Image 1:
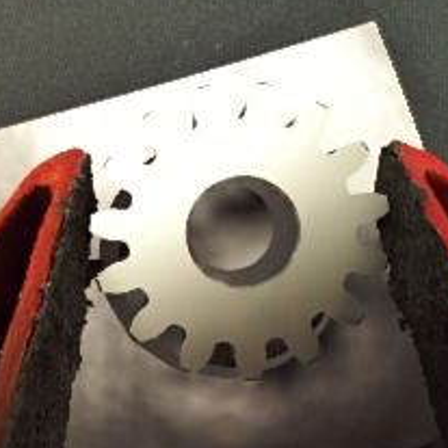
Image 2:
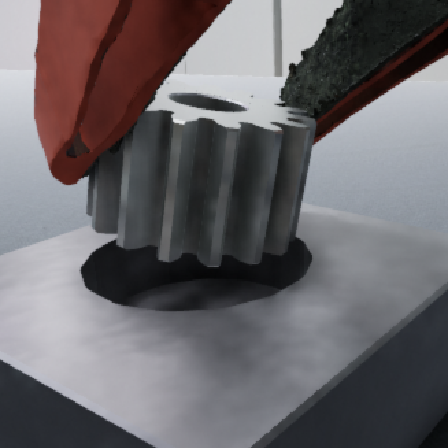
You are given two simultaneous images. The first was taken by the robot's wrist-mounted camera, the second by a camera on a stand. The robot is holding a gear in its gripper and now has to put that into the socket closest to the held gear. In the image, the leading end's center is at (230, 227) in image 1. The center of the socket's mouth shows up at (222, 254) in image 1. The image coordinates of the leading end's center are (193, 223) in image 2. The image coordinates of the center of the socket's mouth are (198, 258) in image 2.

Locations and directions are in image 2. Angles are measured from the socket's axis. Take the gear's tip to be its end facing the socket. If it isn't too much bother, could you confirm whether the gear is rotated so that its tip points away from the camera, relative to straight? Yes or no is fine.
Yes

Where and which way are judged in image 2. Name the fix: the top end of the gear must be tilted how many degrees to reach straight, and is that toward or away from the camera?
1.9 degrees away from the camera

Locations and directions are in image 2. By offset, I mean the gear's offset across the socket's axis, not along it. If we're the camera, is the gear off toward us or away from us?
away from us

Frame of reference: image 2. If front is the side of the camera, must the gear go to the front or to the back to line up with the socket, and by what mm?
To the front, 4.9 mm.
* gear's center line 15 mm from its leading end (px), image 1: (237, 229)
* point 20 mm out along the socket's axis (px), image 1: (210, 248)
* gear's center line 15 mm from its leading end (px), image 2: (202, 153)
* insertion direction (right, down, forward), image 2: [0.02, 0.93, 0.37]
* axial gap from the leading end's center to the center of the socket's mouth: 5.9 mm
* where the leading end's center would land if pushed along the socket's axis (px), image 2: (195, 249)
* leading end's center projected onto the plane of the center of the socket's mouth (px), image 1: (232, 230)
